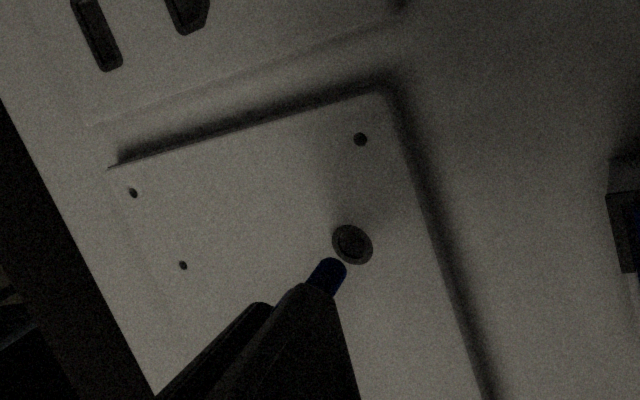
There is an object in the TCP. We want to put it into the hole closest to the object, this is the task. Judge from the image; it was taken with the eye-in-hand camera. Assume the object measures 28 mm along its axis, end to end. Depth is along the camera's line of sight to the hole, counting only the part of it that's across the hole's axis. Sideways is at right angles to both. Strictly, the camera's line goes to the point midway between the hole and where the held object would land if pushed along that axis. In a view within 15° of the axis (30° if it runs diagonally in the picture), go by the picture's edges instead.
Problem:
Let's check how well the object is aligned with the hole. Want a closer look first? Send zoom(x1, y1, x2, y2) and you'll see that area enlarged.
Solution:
zoom(290, 200, 390, 300)
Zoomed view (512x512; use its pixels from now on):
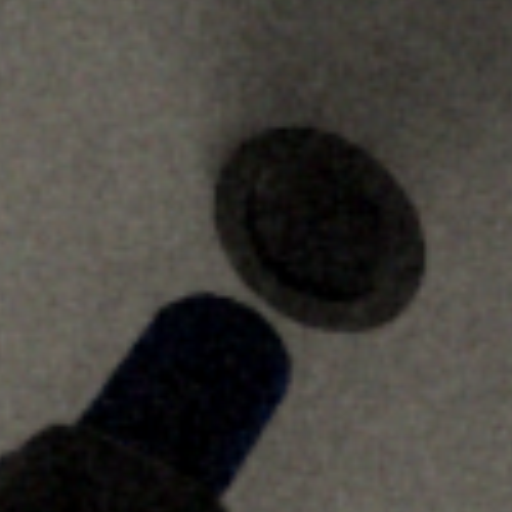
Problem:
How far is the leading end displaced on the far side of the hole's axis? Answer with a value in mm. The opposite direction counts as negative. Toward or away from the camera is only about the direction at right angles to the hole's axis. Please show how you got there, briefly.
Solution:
Leading end at (218, 358), hole at (317, 231)
Gap along the axis ≈ 9.0 mm
Pushed straight in, it lands at (288, 277)
Its miss has a component of 52.5 px further from the camera
Scale that way ≈ 13.98 px/mm
Offset = 52.5 / 13.98 = 3.8 mm
Answer: 3.8
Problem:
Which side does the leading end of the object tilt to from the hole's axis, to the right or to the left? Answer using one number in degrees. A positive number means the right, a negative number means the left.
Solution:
-4
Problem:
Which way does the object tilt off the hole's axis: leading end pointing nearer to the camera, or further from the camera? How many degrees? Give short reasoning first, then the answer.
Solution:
If it were straight, the object would be seen about 42° from end-on
It's seen about 34° from end-on
Its tail end leans 42 - 34 = 8° nearer to the camera, so its leading end points further from the camera
Answer: 8° further
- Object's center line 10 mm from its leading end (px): (155, 451)
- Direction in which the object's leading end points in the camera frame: [0.34, -0.36, 0.87]
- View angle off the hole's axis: 39°
